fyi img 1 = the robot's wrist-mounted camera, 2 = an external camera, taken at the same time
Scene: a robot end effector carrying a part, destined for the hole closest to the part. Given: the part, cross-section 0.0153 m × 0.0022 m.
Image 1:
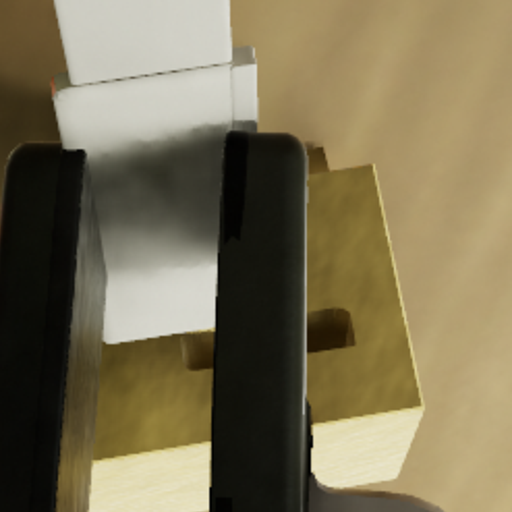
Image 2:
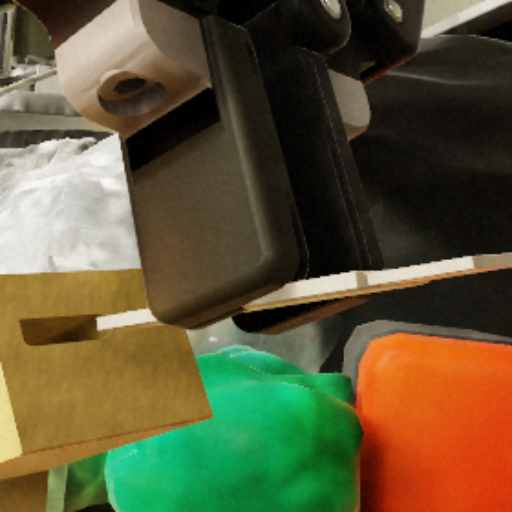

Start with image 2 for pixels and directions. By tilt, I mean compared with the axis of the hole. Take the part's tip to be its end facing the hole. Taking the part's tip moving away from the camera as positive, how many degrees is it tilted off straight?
5°
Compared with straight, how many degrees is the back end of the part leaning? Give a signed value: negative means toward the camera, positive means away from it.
-5°
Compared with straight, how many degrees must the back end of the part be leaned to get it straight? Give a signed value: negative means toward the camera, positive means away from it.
+5°
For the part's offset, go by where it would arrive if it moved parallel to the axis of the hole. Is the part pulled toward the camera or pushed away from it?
pushed
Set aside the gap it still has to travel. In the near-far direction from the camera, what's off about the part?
It's too far from the camera.
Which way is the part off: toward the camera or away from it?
Away from the camera, 7.8 mm.
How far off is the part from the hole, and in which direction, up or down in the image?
3.3 mm down
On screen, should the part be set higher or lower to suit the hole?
higher
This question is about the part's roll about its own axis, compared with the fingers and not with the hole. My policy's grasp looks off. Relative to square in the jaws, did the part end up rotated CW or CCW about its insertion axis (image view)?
CCW
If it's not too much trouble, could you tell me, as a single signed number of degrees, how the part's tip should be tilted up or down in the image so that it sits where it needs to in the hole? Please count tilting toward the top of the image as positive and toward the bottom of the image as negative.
-10°
